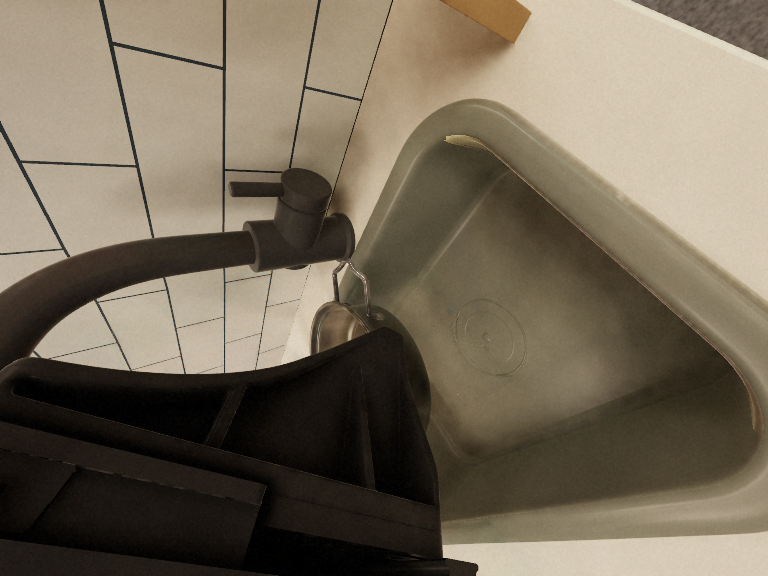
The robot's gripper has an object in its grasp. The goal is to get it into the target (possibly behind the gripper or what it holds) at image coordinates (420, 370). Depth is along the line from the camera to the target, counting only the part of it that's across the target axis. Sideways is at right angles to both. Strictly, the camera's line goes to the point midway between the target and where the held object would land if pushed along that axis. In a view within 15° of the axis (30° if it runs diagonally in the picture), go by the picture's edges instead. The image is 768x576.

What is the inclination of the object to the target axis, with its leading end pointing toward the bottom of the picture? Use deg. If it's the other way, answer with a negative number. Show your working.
Leading end at (384, 371)
10 mm back along its center line: (372, 376)
If it were straight, that would be at (372, 377)
The difference has a component of 1.1 px toward the top of the picture
At about 1.66 px/mm, that's 1.1 / 1.66 = 0.7 mm
Its rear end leans asin(0.7 / 10) = 4° that way, so its leading end points toward the bottom of the picture
Final answer: 4

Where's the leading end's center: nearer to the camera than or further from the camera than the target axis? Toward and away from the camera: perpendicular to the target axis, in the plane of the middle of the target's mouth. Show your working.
Leading end at (384, 371), target at (420, 370)
Gap along the axis ≈ 6.9 mm
Pushed straight in, it lands at (393, 367)
Its miss has a component of 23.9 px further from the camera
Scale that way ≈ 0.94 px/mm
Offset = 23.9 / 0.94 = 25.4 mm
Final answer: Further

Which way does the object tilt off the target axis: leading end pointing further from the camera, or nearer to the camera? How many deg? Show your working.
If it were straight, the object would be seen about 58° from end-on
It's seen about 58° from end-on
Its rear end leans 58 - 58 = 0°
Final answer: 0 degrees
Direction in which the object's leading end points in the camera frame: [0.80, -0.14, 0.58]
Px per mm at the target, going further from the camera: 1.1
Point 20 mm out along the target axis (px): (395, 383)
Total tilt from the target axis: 4 degrees
